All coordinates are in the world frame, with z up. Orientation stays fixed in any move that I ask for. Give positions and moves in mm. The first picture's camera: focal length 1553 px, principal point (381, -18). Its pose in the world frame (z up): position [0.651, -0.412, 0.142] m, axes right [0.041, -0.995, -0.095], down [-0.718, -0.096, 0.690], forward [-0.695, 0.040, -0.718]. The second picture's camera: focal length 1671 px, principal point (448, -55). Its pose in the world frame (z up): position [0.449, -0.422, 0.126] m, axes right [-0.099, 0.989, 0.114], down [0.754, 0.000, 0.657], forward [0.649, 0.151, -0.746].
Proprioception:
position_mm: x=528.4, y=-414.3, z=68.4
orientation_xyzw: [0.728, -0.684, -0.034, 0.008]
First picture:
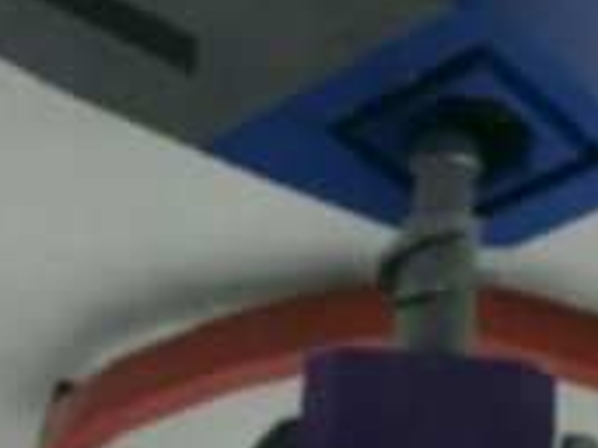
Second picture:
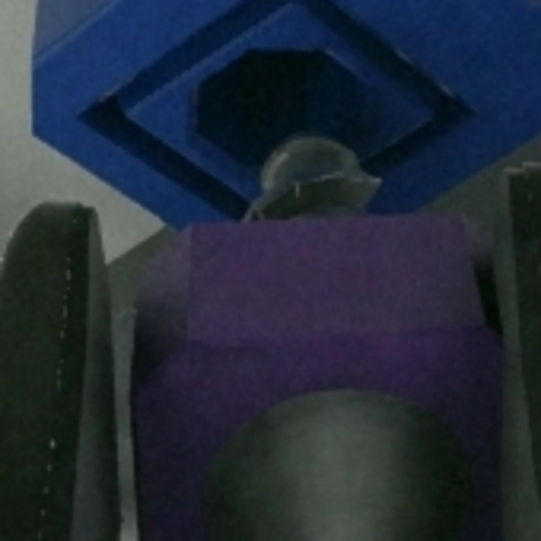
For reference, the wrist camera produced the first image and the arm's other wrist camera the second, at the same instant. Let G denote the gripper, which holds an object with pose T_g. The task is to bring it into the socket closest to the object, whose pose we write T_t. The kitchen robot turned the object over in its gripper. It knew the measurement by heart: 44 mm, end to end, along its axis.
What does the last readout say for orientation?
[0.728, -0.684, -0.034, 0.008]

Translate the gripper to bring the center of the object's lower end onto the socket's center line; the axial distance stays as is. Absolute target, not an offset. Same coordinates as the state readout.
x=526.0, y=-416.2, z=68.4
